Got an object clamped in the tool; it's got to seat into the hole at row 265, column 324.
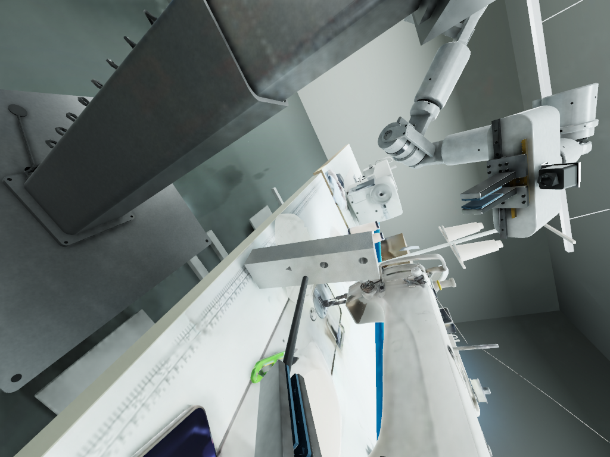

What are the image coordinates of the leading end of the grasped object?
[305, 278]

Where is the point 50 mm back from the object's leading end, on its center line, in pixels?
[299, 308]

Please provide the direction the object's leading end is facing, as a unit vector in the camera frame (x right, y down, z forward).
[0.13, -0.38, 0.92]

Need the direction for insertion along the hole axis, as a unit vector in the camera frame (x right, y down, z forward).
[0.18, -0.57, 0.80]

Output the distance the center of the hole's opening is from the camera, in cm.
28.0 cm

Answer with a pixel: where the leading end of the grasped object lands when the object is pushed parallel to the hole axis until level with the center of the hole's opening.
[308, 265]

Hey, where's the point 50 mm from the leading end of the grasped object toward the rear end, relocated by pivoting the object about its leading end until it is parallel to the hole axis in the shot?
[296, 315]

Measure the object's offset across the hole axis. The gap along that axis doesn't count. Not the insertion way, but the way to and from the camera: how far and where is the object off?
6 mm too far from the camera

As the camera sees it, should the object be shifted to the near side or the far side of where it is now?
the near side

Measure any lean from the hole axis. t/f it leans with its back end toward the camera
true

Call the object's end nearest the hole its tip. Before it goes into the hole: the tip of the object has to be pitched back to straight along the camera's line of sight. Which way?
Toward the lens
